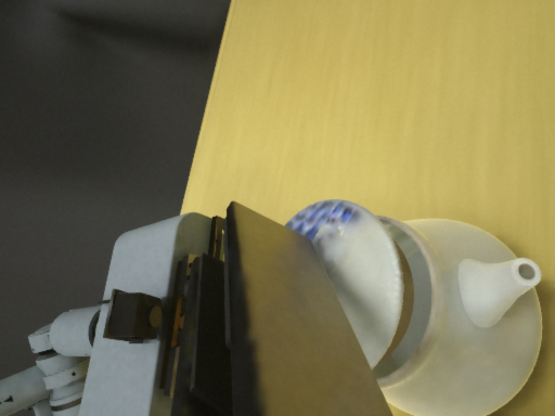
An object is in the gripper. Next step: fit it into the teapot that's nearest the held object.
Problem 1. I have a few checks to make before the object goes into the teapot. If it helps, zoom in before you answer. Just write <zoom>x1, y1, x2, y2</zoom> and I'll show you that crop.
<zoom>240, 136, 520, 416</zoom>
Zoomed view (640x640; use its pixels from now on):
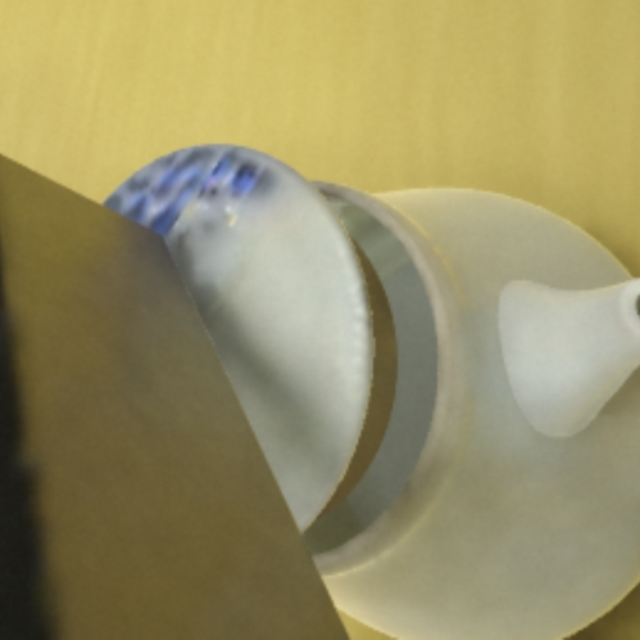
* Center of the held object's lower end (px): (250, 359)
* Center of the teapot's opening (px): (270, 364)
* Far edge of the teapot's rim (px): (149, 334)
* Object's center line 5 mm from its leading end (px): (230, 356)
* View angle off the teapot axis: 40°
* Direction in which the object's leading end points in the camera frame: [0.74, 0.24, 0.63]
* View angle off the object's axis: 38°
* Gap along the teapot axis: 3.9 mm
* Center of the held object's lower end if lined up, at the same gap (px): (254, 360)
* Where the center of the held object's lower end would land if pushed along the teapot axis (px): (265, 363)
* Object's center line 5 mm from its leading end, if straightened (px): (229, 354)
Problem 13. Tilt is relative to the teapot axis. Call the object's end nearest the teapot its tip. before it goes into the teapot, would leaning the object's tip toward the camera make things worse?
no
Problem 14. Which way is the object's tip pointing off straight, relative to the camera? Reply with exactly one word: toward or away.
away
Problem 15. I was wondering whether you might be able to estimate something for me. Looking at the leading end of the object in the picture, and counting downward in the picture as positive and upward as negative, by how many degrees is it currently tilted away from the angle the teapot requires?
-2°
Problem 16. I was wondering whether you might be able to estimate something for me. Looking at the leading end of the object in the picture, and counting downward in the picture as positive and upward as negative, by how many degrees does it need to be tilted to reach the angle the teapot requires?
+2°
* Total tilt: 3°
